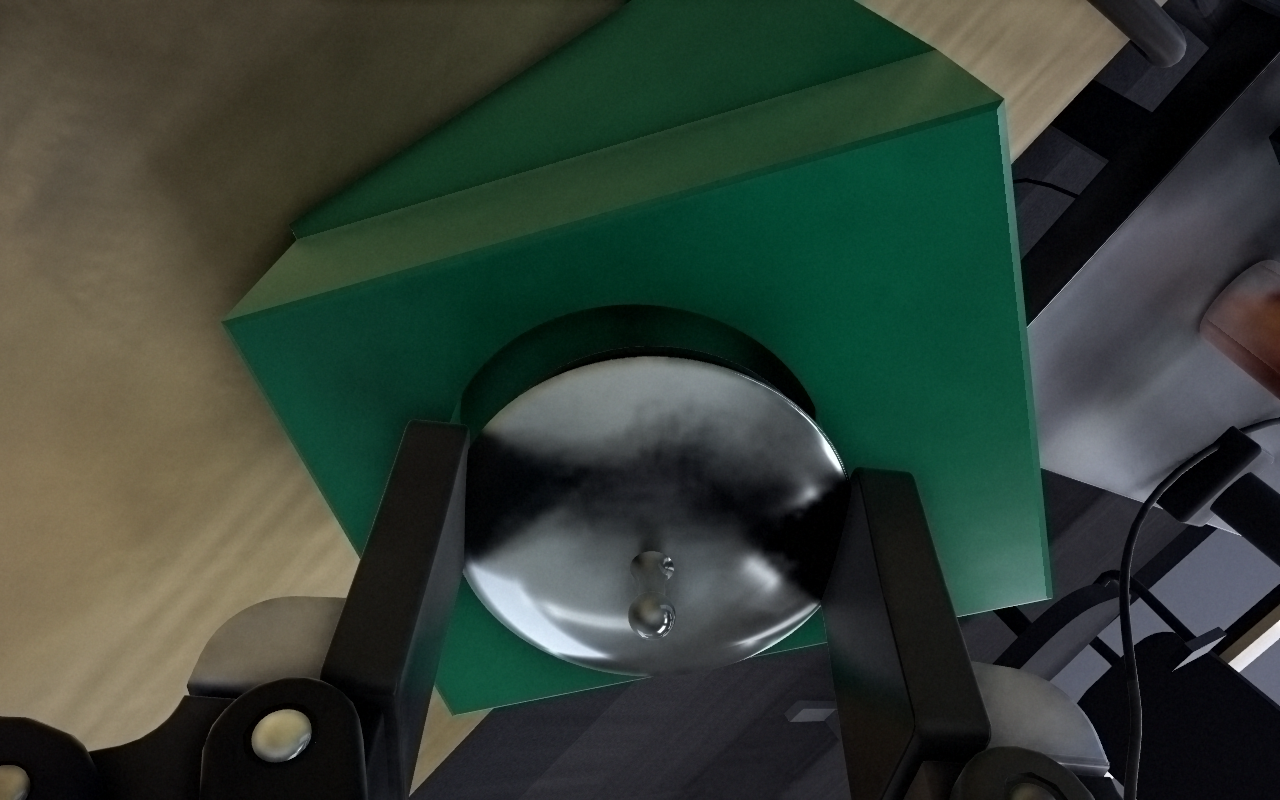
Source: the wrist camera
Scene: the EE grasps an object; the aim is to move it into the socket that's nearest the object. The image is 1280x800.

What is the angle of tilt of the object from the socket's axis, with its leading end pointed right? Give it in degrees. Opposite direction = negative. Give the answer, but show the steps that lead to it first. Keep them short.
Leading end at x=651, y=497
20 mm back along its center line: x=651, y=604
If it were straight, that would be at x=650, y=603
The difference has a component of 1.4 px right
At about 8.75 px/mm, that's 1.4 / 8.75 = 0.2 mm
Its rear end leans asin(0.2 / 20) = 1° that way, so its leading end points left
Answer: -1
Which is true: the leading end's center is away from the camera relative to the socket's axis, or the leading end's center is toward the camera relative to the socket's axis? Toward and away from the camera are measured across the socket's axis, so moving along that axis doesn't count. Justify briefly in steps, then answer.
Leading end at x=651, y=497, socket at x=635, y=478
Gap along the axis ≈ 8.2 mm
Pushed straight in, it lands at x=652, y=462
Its miss has a component of 16.3 px toward the camera
Scale that way ≈ 5.79 px/mm
Offset = 16.3 / 5.79 = 2.8 mm
Answer: Toward
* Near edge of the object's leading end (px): x=657, y=344
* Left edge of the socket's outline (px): x=445, y=472
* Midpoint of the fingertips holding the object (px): x=654, y=491
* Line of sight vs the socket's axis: 36 degrees
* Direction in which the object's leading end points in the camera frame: [0.01, -0.52, 0.85]
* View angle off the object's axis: 37 degrees
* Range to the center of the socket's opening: 13.2 cm
